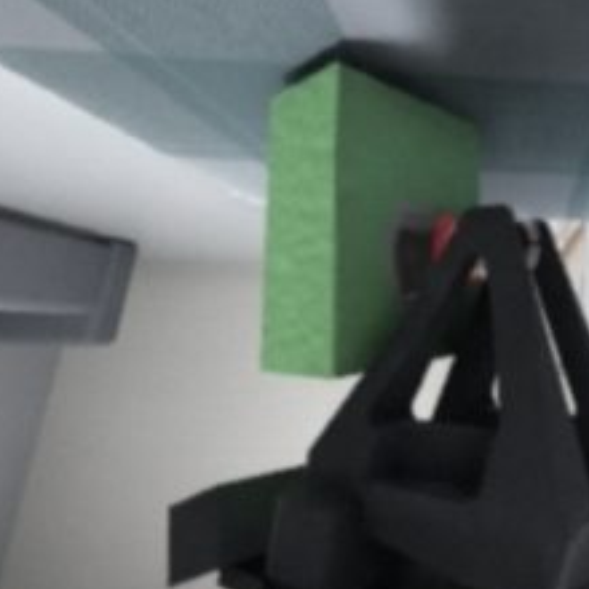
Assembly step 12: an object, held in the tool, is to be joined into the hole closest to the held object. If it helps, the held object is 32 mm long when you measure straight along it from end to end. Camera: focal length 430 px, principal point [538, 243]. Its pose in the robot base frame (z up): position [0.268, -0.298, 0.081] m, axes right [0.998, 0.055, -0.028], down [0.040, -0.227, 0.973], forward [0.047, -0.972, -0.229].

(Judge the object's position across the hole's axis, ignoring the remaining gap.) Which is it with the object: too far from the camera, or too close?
Too far from the camera, 6.2 mm.
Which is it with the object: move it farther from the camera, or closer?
Move it closer to the camera, 6.2 mm.
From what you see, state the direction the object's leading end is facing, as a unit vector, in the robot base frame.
[-0.80, -0.60, 0.00]
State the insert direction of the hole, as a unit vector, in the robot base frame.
[-0.80, -0.59, 0.00]
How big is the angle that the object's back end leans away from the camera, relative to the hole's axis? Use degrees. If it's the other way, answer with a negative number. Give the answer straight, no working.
0
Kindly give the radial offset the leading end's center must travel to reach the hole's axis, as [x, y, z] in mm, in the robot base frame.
[-3.5, 4.8, 1.5]
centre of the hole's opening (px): [426, 255]
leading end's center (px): [454, 252]
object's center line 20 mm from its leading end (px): [503, 246]
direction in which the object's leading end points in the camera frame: [-0.83, 0.10, 0.54]
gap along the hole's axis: 6.2 mm
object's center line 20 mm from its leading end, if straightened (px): [503, 246]
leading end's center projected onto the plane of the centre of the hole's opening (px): [440, 254]
